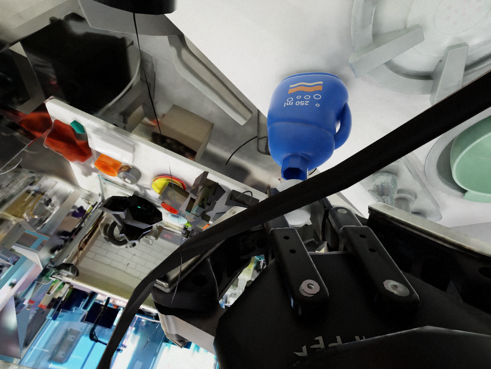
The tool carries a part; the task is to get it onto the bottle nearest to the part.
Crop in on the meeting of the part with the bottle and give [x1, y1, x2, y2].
[250, 150, 350, 250]
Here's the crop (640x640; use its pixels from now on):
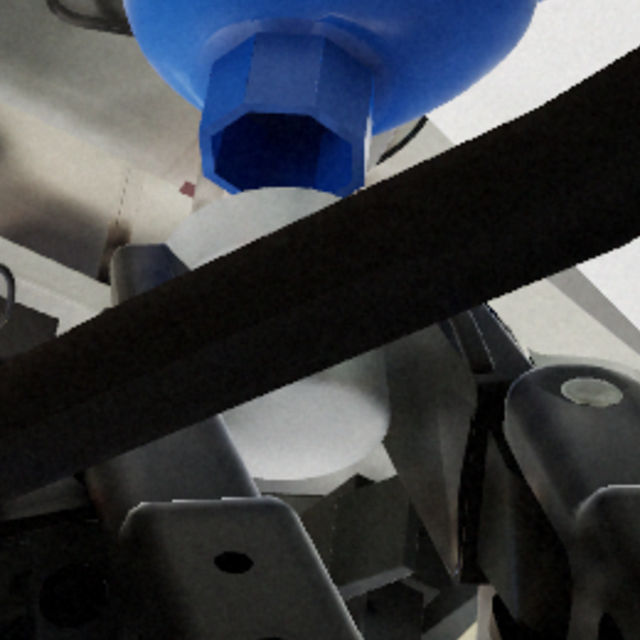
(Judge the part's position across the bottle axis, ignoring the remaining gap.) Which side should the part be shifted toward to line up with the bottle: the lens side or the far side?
the lens side
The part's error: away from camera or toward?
Away from the camera.
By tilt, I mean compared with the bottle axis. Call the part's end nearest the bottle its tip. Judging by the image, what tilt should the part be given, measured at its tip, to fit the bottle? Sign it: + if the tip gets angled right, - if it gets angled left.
14.1°
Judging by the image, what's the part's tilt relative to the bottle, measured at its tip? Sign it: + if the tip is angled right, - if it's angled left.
-14.1°
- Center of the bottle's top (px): [281, 159]
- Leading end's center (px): [270, 258]
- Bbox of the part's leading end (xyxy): [159, 183, 382, 325]
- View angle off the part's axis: 51.4°
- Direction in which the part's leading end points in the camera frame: [0.00, -0.76, 0.65]
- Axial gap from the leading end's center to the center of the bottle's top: 11.2 mm
